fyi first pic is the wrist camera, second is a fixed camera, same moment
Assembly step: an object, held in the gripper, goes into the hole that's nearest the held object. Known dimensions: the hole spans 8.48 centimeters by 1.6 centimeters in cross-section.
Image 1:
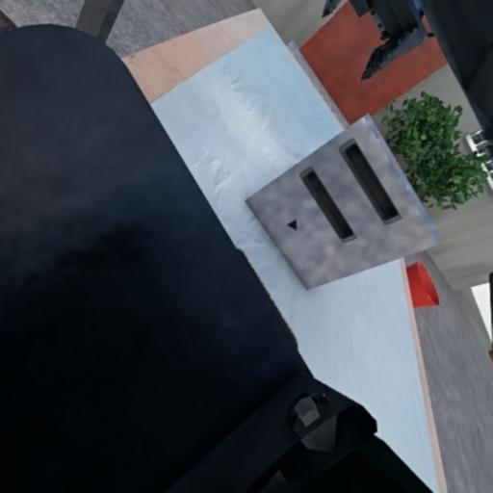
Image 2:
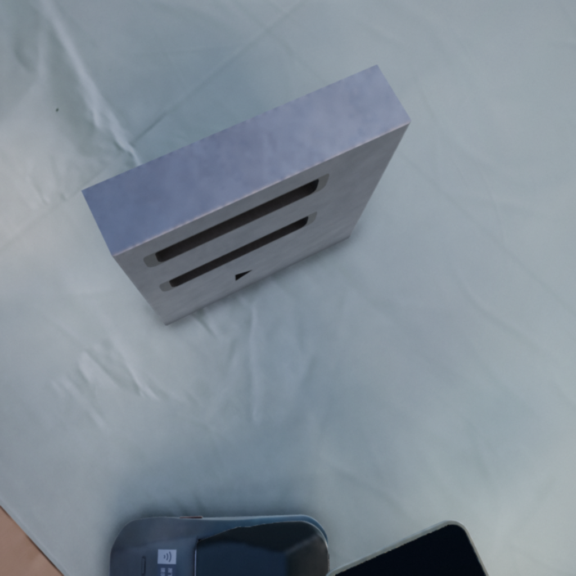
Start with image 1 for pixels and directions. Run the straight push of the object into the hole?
No. Swing the object's rear end 3° left and 11° down in the image, pivoting on its leading end. Then guide it straight in.
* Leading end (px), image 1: (265, 296)
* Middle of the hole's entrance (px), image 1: (327, 206)
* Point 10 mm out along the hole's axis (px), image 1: (325, 209)
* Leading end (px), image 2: (389, 544)
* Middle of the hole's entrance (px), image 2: (240, 252)
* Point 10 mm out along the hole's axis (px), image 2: (248, 267)
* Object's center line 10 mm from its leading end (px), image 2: (397, 565)
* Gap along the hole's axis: 170.6 mm
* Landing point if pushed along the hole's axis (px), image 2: (238, 253)
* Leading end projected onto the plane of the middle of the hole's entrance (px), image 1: (326, 205)
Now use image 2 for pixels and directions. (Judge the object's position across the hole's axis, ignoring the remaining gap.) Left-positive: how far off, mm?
1.4 mm
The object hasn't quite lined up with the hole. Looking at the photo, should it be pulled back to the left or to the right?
It should be pulled back to the right.
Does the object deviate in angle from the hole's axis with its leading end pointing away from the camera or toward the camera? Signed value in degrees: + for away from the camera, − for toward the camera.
10
